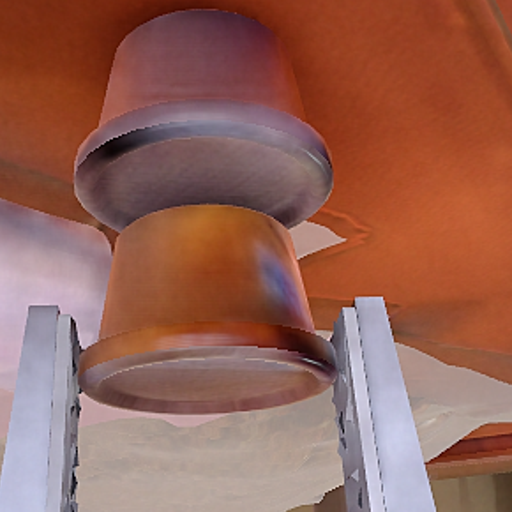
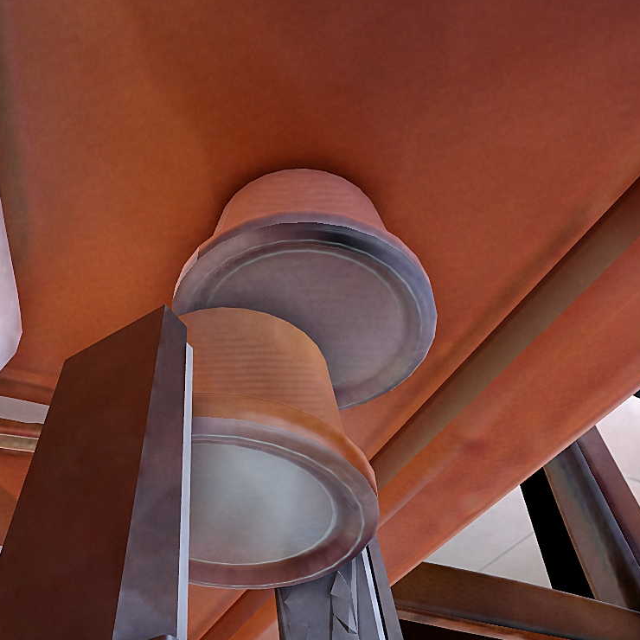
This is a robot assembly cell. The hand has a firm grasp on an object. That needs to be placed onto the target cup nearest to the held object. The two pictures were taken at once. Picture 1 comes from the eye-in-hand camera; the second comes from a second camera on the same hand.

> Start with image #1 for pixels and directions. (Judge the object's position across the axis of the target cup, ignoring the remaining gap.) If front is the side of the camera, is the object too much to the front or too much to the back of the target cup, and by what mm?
Too much to the back, 12.6 mm.
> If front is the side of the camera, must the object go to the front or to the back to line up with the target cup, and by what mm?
To the front, 12.6 mm.
